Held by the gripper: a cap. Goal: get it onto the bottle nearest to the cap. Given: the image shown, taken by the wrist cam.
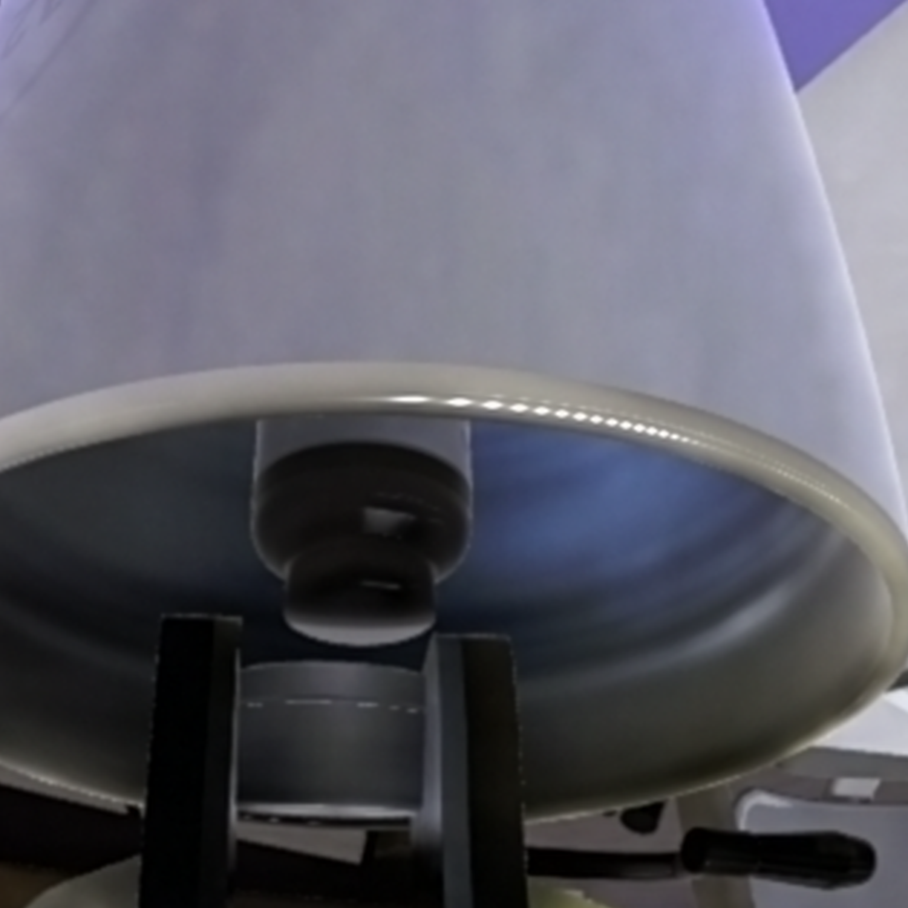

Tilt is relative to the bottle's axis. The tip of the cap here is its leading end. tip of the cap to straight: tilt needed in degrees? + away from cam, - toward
+11°
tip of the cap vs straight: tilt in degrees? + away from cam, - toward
-11°
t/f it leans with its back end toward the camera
false
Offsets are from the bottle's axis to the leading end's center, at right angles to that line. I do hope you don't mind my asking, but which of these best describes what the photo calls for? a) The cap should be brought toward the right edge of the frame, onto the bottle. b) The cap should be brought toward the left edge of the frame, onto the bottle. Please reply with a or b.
a
